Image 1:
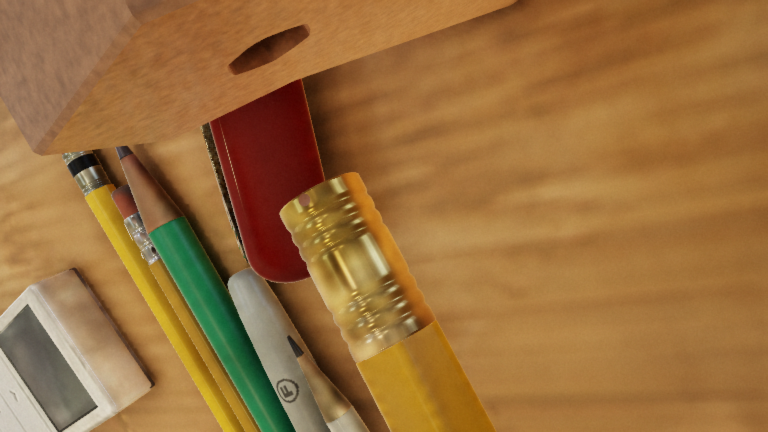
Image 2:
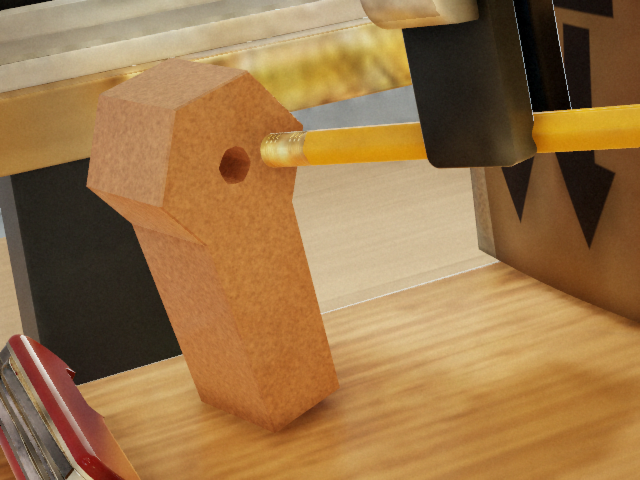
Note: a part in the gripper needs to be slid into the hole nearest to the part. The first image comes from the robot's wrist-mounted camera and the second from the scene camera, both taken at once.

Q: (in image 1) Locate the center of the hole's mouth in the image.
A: [269, 50]
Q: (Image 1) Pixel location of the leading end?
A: [318, 193]
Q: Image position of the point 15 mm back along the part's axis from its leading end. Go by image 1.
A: [405, 359]
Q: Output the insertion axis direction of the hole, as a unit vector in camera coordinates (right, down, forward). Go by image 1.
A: [-0.48, -0.88, -0.06]
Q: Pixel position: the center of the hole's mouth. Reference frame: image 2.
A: [234, 165]
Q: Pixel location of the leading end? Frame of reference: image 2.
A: [273, 149]
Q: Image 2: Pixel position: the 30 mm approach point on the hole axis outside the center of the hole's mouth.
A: [322, 186]
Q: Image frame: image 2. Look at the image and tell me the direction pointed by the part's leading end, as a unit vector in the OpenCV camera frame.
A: [-0.69, 0.00, 0.73]
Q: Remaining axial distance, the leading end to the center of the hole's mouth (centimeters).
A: 1.31 cm
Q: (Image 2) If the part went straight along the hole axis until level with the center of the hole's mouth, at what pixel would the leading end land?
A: [235, 141]
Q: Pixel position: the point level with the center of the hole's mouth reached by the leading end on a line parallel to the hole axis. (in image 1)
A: [239, 50]
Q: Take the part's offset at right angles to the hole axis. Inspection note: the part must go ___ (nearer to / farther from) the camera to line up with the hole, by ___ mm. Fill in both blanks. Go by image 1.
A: Farther from, 4.8 mm
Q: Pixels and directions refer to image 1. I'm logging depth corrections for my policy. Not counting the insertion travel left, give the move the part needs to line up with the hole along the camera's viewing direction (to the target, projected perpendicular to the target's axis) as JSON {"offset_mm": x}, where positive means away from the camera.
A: {"offset_mm": 4.8}
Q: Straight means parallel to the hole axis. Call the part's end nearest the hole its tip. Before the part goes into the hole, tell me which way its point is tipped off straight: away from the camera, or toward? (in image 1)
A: Away
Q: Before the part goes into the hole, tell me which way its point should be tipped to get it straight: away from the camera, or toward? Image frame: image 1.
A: Toward
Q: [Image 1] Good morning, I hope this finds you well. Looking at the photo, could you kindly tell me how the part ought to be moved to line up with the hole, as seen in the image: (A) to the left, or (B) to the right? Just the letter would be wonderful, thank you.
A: B
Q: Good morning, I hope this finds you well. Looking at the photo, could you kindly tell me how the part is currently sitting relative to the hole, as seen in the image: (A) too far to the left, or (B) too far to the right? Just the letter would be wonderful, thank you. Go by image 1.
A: A
